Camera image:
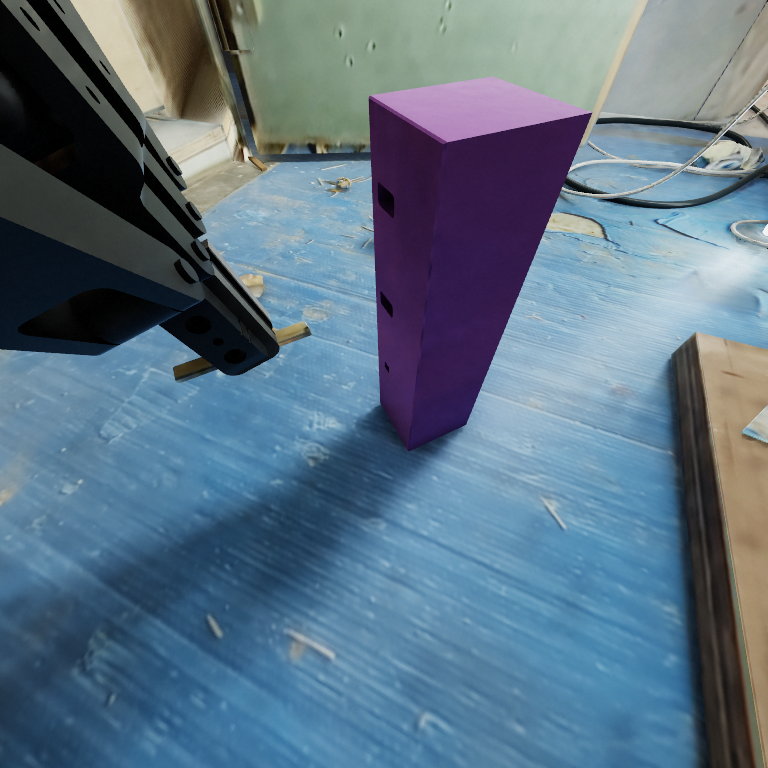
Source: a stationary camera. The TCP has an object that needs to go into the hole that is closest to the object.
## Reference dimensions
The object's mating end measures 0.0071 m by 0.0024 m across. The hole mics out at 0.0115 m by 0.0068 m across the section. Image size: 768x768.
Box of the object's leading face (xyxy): [306, 319, 312, 335]
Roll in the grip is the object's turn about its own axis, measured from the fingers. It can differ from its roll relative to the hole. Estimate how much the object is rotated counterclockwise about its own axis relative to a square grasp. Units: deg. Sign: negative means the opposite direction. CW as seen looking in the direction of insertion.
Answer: -2
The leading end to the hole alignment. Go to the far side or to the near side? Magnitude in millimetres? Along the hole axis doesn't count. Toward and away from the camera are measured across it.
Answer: Near side, 2 mm
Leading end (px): (309, 327)
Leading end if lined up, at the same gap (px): (311, 329)
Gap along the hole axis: 33 mm
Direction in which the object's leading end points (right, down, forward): [0.91, -0.37, 0.17]
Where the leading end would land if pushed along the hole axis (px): (383, 302)
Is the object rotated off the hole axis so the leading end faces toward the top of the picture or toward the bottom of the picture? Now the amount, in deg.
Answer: Up, 1°
